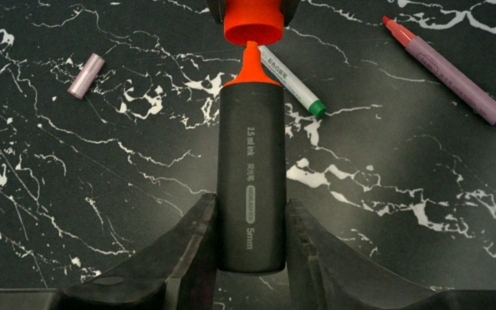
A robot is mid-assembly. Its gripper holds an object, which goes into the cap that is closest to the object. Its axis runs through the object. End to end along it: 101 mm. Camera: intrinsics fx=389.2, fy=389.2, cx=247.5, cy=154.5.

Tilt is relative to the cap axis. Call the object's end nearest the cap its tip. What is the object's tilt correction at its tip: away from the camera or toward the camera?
The tip needs 4° toward the camera.

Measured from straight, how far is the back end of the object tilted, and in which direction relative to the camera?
4°, toward the camera
